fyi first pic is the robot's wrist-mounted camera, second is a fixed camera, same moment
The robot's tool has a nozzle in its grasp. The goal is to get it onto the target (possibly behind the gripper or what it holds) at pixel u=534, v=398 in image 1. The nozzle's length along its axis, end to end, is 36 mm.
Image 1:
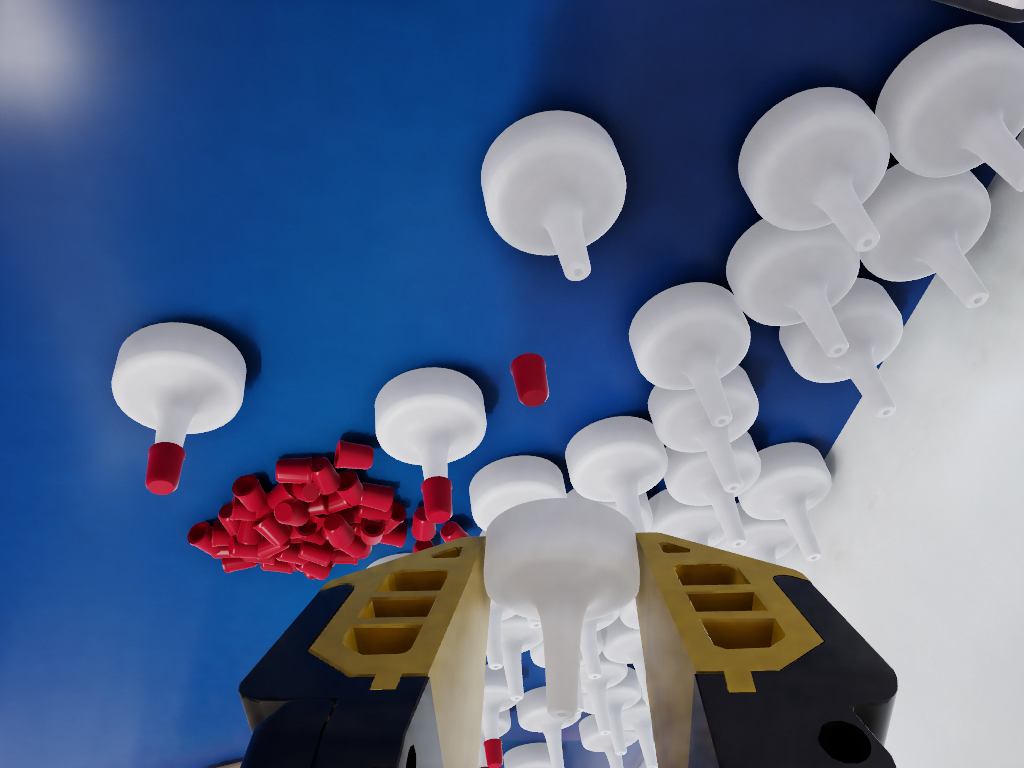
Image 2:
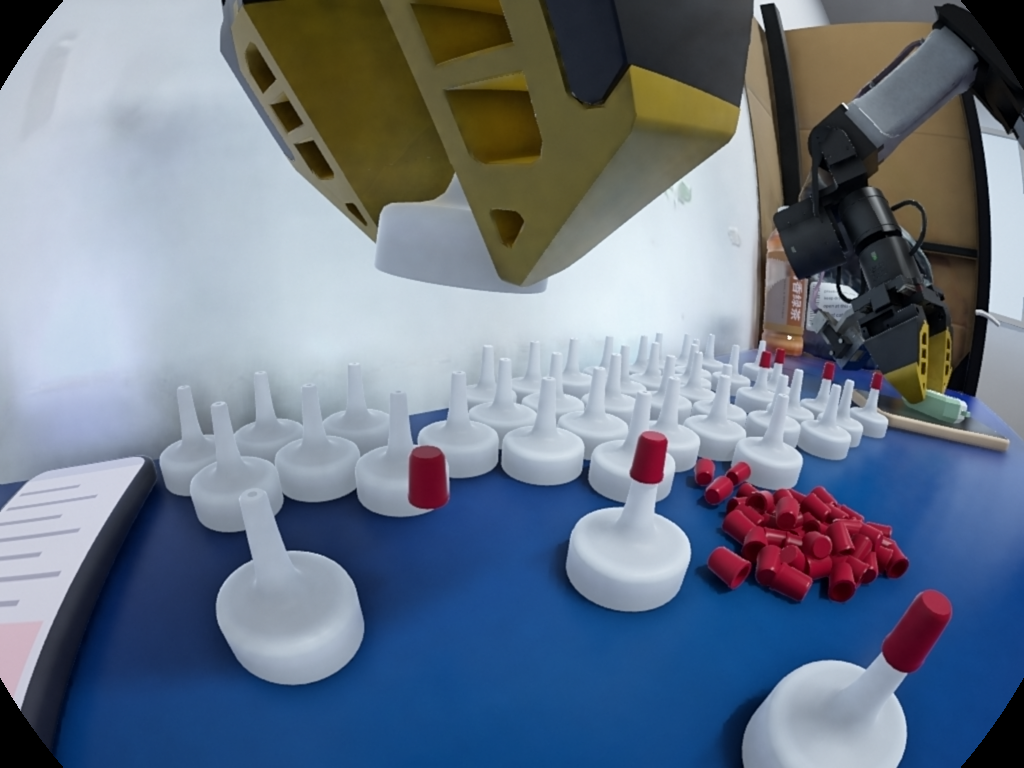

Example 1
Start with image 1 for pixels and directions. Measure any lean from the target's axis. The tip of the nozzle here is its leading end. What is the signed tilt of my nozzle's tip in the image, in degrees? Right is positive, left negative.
10°
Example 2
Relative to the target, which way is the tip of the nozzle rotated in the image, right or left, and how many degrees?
Right, 10 degrees
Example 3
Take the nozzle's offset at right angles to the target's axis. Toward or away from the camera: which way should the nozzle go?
Toward the camera
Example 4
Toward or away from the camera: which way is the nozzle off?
Away from the camera
